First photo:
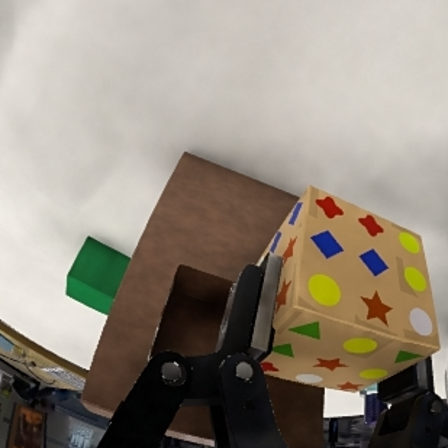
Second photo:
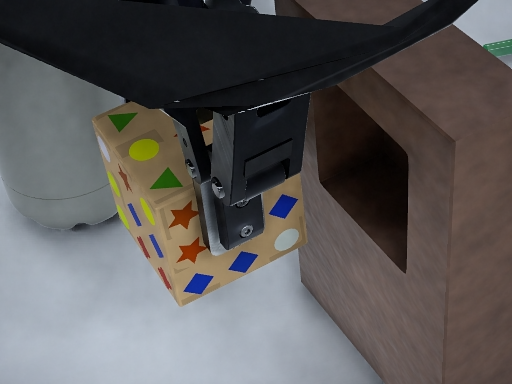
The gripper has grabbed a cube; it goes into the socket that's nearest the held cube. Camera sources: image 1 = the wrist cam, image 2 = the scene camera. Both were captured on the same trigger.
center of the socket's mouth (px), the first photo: (222, 334)
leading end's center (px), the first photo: (302, 328)
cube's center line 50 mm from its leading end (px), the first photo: (366, 269)
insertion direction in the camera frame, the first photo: [-0.46, 0.60, 0.66]
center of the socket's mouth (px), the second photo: (358, 168)
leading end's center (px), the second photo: (267, 151)
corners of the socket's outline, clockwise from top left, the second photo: (310, 59), (408, 151), (407, 277), (318, 182)
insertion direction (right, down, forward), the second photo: [0.87, -0.39, 0.30]
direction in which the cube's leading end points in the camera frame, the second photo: [0.87, -0.42, 0.27]
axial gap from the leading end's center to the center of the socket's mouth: 20 mm
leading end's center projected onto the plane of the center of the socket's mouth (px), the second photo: (313, 131)
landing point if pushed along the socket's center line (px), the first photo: (285, 342)

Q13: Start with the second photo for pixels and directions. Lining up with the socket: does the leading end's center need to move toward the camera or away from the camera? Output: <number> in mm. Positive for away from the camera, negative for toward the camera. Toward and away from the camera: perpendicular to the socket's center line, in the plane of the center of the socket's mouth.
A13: -25

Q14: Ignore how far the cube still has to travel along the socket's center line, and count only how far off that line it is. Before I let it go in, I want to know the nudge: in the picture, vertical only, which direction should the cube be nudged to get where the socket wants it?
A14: Down

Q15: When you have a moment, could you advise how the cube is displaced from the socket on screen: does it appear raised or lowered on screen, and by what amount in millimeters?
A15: Raised, 19 mm

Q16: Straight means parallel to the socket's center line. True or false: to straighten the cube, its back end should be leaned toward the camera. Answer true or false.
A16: true

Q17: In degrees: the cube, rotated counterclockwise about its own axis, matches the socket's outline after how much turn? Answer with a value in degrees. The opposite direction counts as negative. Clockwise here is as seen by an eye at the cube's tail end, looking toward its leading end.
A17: 2

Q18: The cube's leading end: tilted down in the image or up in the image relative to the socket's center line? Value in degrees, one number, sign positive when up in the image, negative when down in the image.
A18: 1
